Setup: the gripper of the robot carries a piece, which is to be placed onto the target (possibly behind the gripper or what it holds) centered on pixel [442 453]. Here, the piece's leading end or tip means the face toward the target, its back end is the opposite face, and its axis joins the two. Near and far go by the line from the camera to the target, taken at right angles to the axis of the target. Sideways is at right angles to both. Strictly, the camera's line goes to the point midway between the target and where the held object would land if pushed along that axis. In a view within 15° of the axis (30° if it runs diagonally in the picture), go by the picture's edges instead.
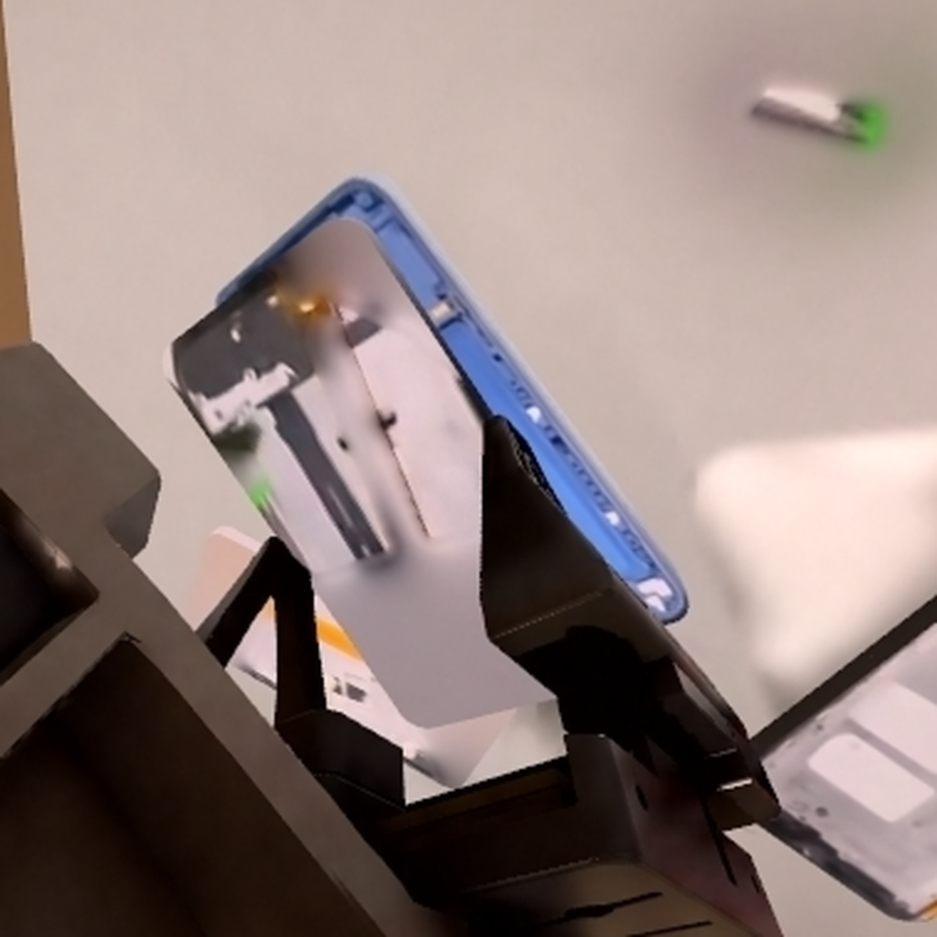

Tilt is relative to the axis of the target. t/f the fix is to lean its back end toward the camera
false
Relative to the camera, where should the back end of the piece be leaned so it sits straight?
Away from the camera
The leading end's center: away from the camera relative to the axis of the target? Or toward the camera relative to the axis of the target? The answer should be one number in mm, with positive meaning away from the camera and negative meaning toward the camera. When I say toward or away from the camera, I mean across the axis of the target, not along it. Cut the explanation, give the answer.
-1.4
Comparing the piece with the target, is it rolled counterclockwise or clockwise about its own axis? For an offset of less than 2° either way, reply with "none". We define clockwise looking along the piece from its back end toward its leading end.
clockwise
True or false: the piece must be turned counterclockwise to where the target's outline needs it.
True
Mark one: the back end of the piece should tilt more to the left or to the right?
left
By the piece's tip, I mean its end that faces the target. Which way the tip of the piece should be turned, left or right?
It should be turned to the right.
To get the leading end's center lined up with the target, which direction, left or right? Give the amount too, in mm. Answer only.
4.1 mm right
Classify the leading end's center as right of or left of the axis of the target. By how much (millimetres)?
4.1 mm left
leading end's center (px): [397, 502]
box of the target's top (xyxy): [205, 153, 702, 672]
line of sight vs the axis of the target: 34°
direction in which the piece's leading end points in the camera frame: [0.22, -0.31, 0.92]
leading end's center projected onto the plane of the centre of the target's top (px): [433, 444]
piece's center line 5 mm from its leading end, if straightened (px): [391, 512]
